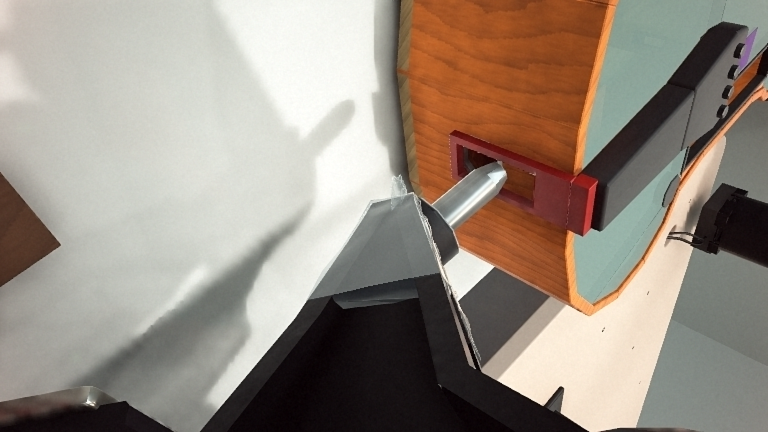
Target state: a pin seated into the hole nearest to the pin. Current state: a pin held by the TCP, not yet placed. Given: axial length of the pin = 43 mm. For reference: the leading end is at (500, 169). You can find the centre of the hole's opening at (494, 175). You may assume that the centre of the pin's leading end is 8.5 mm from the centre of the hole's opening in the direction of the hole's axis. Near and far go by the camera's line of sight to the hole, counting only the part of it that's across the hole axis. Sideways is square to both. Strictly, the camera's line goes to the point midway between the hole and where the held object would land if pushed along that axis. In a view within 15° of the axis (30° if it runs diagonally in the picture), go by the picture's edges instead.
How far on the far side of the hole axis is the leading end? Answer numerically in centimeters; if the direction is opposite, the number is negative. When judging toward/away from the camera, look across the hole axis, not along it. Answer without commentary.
-1.3
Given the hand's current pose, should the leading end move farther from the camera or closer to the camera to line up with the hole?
farther
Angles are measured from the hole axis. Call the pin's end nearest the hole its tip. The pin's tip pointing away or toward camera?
toward
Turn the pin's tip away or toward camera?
away
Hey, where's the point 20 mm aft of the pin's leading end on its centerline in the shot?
(440, 219)
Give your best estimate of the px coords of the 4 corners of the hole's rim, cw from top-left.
(458, 145), (533, 176), (532, 206), (460, 174)
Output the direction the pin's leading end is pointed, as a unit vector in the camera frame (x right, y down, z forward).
[0.76, -0.62, 0.19]
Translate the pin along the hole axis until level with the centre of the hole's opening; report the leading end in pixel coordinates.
(519, 153)
